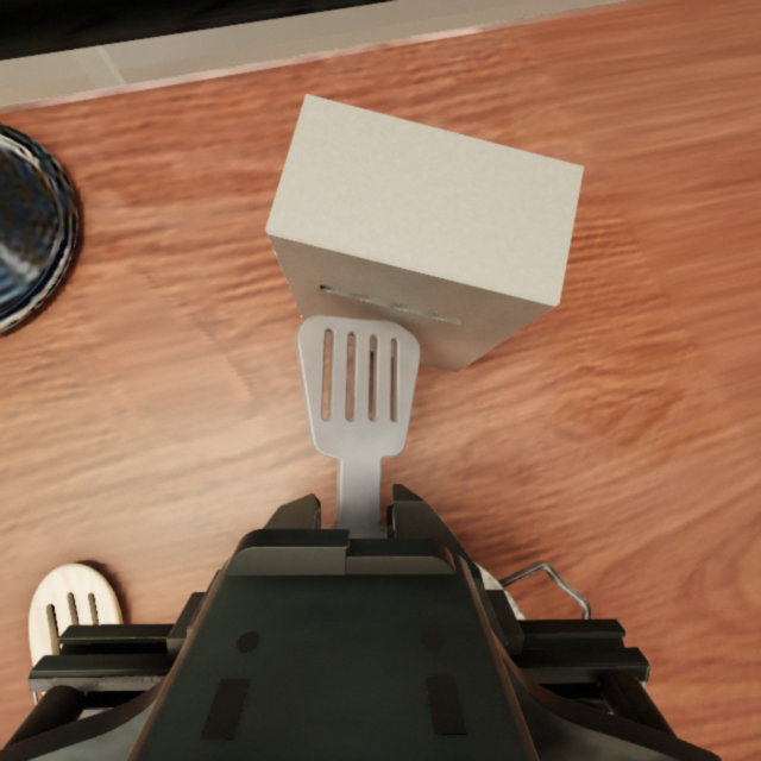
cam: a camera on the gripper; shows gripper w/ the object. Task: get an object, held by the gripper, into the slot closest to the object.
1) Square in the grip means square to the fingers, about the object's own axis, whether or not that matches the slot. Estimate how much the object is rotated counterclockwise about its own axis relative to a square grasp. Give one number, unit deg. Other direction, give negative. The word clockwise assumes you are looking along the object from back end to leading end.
-25

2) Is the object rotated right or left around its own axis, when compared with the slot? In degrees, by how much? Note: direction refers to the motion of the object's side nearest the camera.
Right, 24°

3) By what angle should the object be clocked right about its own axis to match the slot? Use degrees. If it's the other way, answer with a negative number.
-24

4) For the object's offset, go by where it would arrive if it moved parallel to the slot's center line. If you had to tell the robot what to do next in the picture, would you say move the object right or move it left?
I'd say move it right.

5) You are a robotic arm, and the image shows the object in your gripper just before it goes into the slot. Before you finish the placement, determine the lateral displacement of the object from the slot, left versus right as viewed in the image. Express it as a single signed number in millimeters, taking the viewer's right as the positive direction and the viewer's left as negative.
-7.4 mm

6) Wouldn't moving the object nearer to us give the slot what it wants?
Yes

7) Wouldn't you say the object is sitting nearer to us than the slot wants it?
No
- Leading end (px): (362, 317)
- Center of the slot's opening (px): (392, 305)
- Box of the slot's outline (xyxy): [319, 284, 466, 325]
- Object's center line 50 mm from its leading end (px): (358, 492)
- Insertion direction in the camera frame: [0.23, -0.96, 0.15]
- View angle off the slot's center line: 71°
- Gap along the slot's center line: 2.8 mm
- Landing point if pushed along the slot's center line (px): (364, 308)
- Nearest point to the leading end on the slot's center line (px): (389, 315)
